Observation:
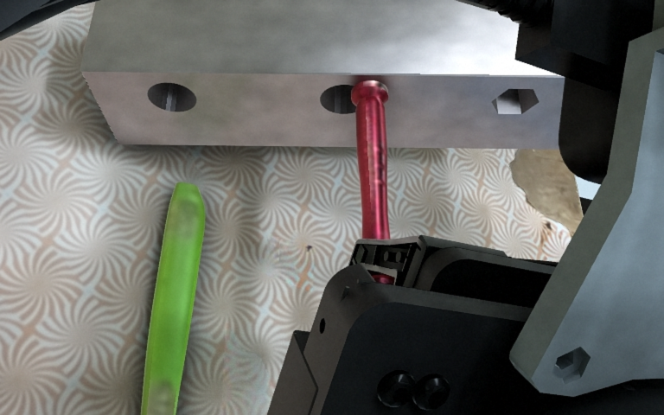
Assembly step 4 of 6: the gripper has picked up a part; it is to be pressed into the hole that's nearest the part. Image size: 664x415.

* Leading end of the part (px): (369, 90)
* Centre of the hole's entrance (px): (344, 99)
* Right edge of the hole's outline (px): (368, 99)
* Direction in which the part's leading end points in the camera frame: [-0.01, -0.88, 0.48]
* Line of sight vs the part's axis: 51.3°
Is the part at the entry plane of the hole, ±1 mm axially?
Yes
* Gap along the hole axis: 0.8 mm
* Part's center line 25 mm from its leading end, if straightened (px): (370, 148)
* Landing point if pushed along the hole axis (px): (369, 88)
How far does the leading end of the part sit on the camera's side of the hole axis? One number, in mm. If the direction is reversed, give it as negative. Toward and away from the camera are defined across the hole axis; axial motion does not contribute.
6.5
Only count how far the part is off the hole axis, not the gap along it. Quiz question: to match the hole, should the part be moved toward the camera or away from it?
Away from it
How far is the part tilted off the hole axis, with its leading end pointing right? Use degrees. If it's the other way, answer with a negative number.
-0.8
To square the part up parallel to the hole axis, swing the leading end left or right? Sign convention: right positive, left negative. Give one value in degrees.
0.8
